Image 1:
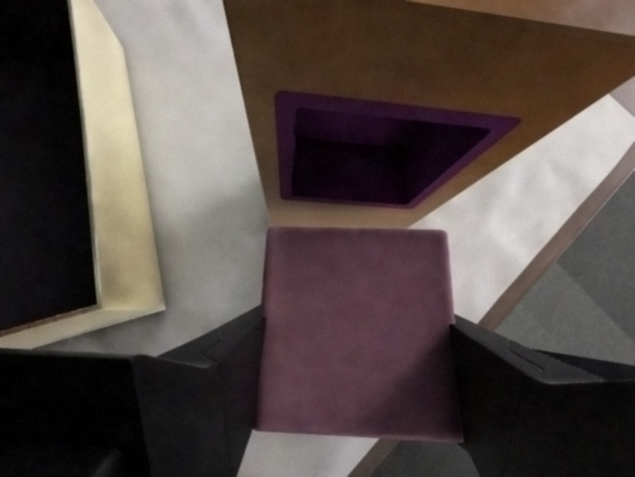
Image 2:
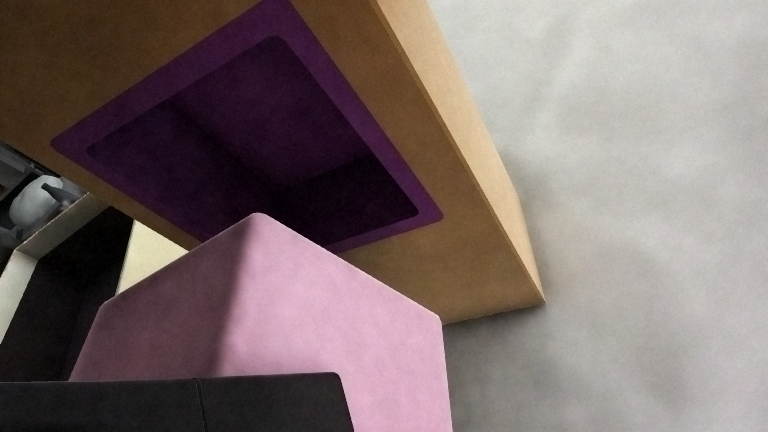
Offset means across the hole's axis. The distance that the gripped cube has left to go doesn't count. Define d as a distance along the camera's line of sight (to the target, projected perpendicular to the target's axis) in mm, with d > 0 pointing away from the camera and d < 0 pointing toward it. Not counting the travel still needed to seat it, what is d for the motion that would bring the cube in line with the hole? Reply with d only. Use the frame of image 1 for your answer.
-15
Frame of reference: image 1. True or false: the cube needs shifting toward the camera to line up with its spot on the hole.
True
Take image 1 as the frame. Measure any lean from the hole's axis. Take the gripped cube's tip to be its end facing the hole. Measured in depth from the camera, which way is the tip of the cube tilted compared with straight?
Toward the camera
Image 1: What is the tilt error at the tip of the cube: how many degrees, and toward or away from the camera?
2° toward the camera
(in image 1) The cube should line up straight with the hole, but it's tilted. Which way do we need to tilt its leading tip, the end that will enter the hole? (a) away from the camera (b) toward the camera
a
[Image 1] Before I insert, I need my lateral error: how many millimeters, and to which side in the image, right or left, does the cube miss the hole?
8 mm, left
